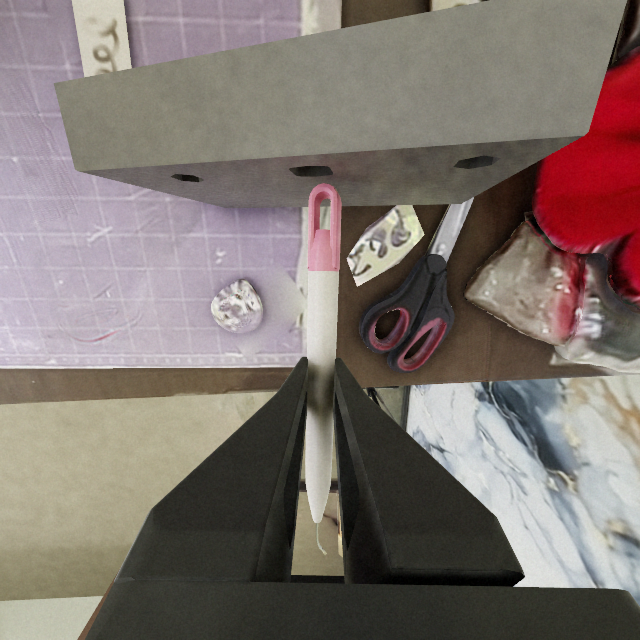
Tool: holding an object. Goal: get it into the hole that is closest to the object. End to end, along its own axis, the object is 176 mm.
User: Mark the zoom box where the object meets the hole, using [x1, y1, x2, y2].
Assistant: [200, 90, 410, 300]
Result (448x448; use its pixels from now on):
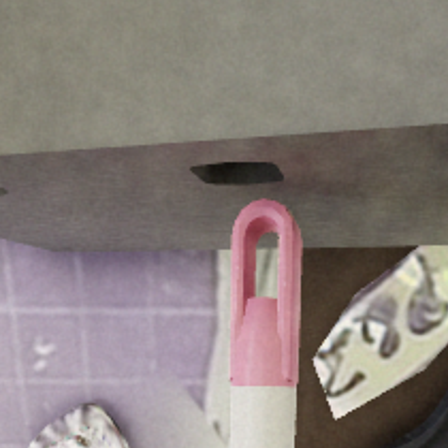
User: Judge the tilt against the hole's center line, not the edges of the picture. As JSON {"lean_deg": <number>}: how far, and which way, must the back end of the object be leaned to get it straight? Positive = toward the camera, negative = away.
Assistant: {"lean_deg": -7}
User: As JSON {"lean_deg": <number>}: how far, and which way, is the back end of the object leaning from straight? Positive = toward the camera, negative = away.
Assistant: {"lean_deg": 7}
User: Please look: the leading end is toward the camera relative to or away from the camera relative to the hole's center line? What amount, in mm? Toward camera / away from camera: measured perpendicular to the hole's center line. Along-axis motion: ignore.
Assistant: 6.1 mm away
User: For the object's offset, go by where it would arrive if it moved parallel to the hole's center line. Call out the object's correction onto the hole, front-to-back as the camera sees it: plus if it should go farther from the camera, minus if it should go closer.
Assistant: -6.1 mm
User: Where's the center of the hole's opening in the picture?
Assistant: (238, 174)
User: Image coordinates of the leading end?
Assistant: (268, 204)
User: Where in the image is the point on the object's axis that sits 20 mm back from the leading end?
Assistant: (265, 317)
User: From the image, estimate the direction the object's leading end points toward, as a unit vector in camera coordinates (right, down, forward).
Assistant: [0.02, -0.98, -0.17]
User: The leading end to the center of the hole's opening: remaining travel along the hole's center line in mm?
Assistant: 3.2 mm
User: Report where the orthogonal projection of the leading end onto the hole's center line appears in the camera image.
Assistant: (238, 195)
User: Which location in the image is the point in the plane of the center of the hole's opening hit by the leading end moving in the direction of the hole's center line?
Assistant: (268, 184)
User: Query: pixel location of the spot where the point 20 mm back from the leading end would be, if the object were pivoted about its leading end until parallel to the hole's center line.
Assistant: (265, 318)
